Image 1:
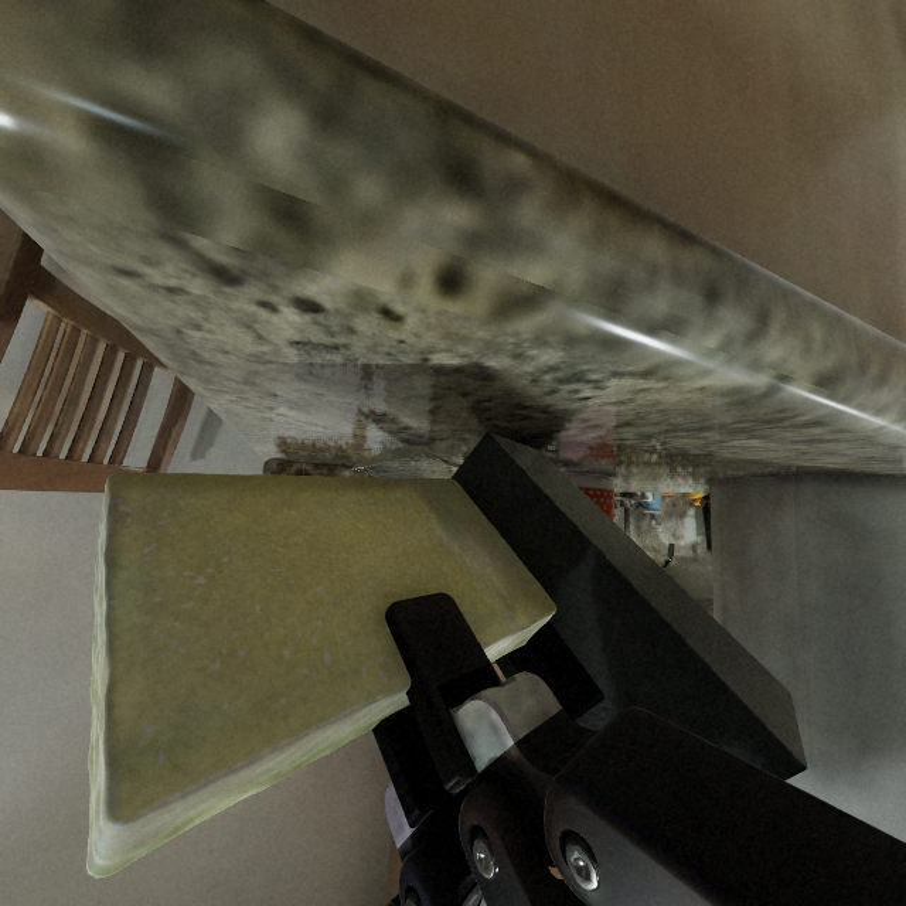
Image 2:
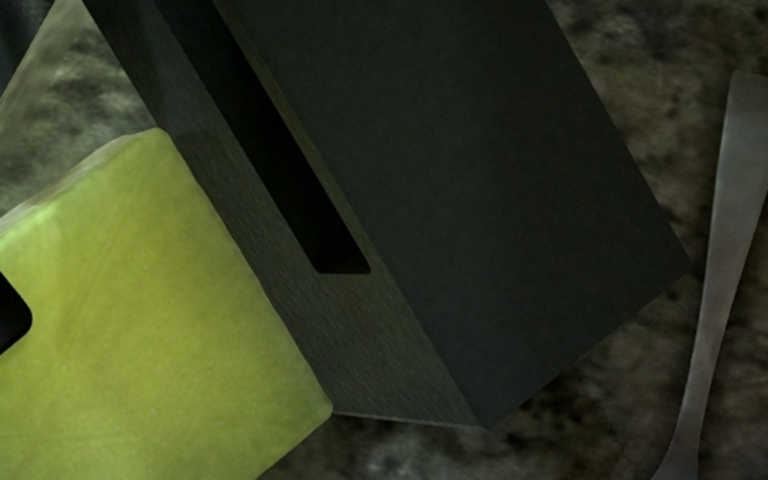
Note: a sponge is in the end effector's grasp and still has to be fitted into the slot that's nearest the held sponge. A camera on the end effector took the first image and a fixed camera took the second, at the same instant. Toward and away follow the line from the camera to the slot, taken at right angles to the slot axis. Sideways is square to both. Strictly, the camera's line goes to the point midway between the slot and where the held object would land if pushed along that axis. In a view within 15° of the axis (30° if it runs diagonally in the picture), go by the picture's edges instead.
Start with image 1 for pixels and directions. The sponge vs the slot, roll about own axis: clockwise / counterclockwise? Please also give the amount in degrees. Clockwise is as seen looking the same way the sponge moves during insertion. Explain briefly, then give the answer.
Across its leading end, its midline runs from [444, 495] to [542, 626]
Matched to the slot, that would run from [445, 494] to [541, 627]
So it's rolled about 1° counterclockwise
Answer: counterclockwise, 1°
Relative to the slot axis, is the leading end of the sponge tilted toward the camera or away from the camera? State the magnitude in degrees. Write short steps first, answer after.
If it were straight, the sponge would be seen about 34° from end-on
It's seen about 39° from end-on
Its tail end leans 39 - 34 = 5° away from the camera, so its leading end points toward the camera
Answer: toward, 5°
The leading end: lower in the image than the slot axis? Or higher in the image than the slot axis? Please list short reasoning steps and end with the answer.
Leading end at [487, 552], slot at [518, 625]
Gap along the axis ≈ 14.5 mm
Pushed straight in, it lands at [505, 550]
Its miss has a component of 75.8 px up in the image
Scale that way ≈ 2.5 px/mm
Offset = 75.8 / 2.5 = 30.3 mm
Answer: higher
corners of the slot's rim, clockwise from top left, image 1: [487, 537], [606, 697], [557, 734], [455, 574]
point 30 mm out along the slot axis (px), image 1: [476, 643]
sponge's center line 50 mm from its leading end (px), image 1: [388, 573]
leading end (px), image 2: [230, 271]
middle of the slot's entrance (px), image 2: [253, 120]
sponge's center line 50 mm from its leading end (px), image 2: [43, 413]
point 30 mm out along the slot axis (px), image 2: [134, 204]
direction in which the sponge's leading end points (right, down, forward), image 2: [0.69, -0.54, 0.48]
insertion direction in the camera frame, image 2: [0.74, -0.55, 0.38]
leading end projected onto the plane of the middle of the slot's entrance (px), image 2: [284, 231]
